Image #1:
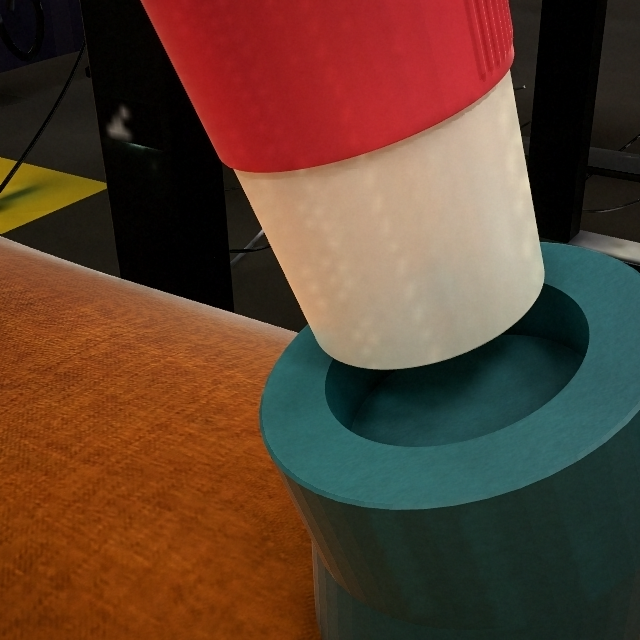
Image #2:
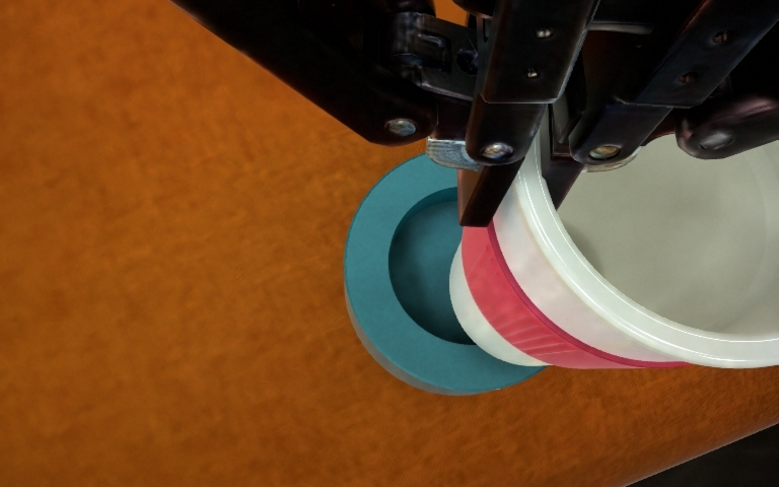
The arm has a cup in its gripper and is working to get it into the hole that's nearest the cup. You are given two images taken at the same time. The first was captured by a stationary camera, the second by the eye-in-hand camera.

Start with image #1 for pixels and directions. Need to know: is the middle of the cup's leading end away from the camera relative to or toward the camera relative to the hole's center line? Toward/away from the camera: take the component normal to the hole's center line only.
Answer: away
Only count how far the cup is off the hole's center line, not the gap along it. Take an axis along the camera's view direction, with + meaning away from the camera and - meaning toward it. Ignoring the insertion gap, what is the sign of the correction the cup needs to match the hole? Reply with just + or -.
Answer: -
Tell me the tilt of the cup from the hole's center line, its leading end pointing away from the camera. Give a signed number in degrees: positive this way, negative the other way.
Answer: -1
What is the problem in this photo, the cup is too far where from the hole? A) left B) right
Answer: A
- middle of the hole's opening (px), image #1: [451, 353]
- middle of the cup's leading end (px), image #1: [426, 297]
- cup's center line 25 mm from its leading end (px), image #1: [402, 223]
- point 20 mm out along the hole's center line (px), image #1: [431, 292]
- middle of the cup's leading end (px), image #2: [526, 286]
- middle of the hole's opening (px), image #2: [469, 263]
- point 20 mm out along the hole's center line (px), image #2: [477, 252]
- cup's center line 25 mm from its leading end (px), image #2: [543, 275]
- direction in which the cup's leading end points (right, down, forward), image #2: [-0.06, 0.24, 0.97]
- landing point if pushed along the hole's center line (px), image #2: [525, 287]
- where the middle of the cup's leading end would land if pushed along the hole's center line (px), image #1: [429, 305]
